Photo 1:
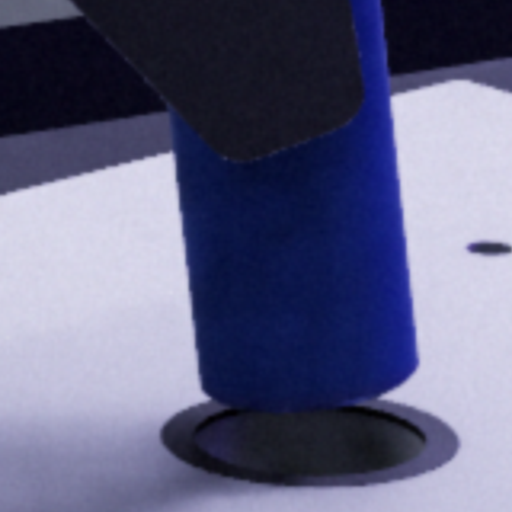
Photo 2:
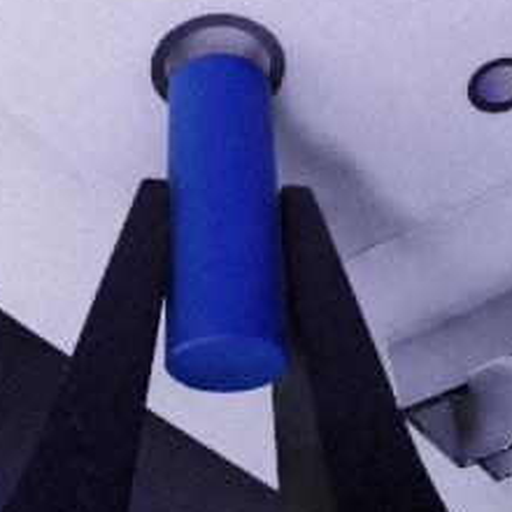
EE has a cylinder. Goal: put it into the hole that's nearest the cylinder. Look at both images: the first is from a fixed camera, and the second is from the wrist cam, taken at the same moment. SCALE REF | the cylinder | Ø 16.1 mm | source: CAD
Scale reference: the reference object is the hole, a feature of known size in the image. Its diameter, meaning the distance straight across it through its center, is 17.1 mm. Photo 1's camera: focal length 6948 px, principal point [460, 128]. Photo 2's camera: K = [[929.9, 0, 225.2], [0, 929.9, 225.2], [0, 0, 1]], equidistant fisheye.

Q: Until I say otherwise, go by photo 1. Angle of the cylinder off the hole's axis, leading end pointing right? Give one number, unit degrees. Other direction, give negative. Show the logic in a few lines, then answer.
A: Leading end at [310, 380]
10 mm back along its center line: [295, 249]
If it were straight, that would be at [314, 249]
The difference has a component of 18.9 px left
At about 13.74 px/mm, that's 18.9 / 13.74 = 1.4 mm
Its back end leans asin(1.4 / 10) = 8° that way, so its leading end points right
Final answer: 8
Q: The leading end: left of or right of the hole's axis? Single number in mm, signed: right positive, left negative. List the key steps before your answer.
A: Leading end at [310, 380], hole at [310, 437]
Gap along the axis ≈ 4.5 mm
Pushed straight in, it lands at [308, 437]
Its miss has a component of 1.6 px left
Scale that way ≈ 13.63 px/mm
Offset = 1.6 / 13.63 = 0.1 mm
Final answer: -0.1
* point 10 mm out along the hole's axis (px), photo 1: [314, 307]
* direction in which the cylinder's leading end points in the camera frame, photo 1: [0.10, 0.96, 0.27]
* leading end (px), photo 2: [219, 87]
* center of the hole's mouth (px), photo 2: [218, 69]
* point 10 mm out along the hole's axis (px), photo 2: [221, 109]
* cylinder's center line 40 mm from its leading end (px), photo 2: [225, 306]
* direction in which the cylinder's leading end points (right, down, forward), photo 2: [-0.02, -0.82, 0.58]
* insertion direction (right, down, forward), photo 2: [-0.06, -0.73, 0.68]
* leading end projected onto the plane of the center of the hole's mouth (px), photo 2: [218, 70]
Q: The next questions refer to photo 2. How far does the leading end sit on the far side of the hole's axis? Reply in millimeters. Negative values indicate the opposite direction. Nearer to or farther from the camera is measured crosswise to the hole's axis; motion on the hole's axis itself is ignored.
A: 0.1
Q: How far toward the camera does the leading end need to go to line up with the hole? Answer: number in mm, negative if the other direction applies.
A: 0.1
